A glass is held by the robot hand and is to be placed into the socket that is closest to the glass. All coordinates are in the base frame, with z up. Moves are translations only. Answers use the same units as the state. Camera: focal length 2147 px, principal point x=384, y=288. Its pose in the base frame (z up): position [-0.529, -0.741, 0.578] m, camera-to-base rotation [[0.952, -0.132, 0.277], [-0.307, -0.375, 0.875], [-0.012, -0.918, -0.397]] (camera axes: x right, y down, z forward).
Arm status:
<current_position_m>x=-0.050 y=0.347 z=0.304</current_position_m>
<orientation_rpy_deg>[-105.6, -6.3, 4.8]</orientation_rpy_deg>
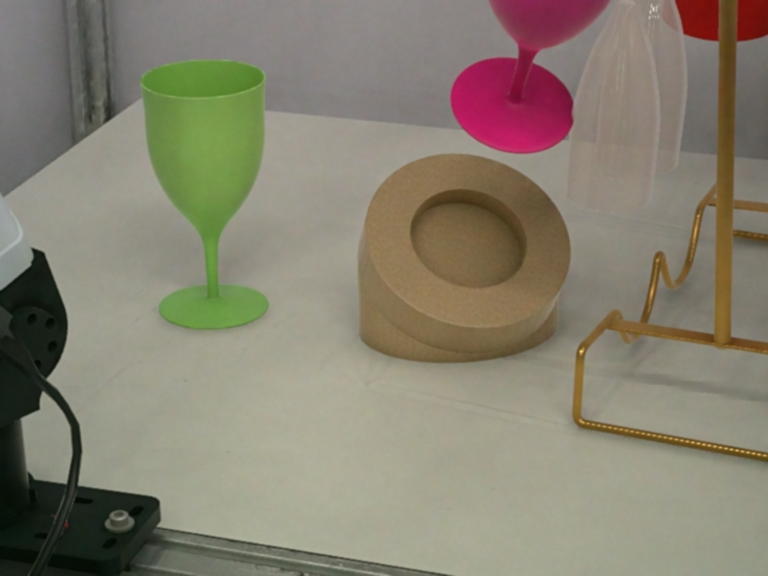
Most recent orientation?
[-105.6, -6.3, 4.8]

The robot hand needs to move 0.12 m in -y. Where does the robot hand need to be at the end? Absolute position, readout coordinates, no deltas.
x=-0.050 y=0.227 z=0.304

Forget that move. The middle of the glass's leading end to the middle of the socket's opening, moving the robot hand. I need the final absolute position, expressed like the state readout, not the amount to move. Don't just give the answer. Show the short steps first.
Now at x=-0.050 y=0.347 z=0.304
Move by x=0.002 y=0.081 z=-0.117
x: -0.050 + 0.002 = -0.048
y: 0.347 + 0.081 = 0.428
z: 0.304 - 0.117 = 0.187
Answer: x=-0.048 y=0.428 z=0.187
